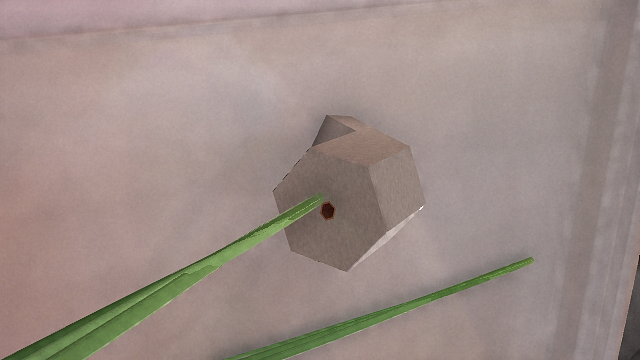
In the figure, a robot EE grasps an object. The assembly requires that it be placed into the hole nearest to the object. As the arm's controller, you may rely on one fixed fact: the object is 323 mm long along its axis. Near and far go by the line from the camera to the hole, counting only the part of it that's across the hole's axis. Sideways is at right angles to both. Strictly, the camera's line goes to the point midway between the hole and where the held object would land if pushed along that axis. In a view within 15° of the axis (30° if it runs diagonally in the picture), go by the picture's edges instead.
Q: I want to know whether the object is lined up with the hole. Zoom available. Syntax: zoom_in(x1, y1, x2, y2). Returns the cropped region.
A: zoom_in(270, 150, 370, 250)
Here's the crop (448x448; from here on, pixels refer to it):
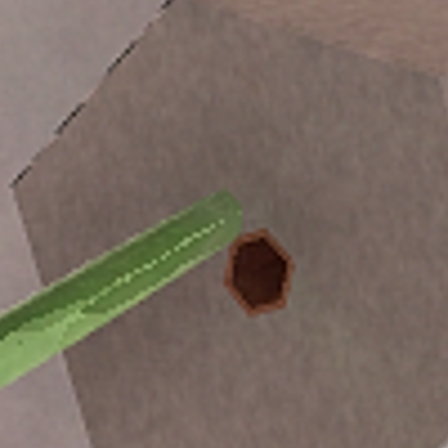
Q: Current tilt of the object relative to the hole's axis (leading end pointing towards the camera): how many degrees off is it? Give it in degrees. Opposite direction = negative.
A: -6
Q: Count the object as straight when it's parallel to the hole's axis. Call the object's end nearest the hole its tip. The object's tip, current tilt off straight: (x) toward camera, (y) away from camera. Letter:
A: y
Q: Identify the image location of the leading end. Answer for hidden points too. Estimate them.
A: (225, 214)
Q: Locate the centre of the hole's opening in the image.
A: (258, 273)
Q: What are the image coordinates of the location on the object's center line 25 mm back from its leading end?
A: (77, 299)
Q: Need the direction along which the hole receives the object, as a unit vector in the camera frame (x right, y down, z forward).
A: [0.44, -0.20, 0.87]
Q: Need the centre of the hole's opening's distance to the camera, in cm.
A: 21.5 cm
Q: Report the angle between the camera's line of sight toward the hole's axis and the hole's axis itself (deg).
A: 30°
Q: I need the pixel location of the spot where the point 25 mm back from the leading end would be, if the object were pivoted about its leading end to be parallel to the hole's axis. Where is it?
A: (39, 308)
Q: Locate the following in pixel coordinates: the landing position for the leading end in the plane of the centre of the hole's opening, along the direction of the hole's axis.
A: (231, 211)
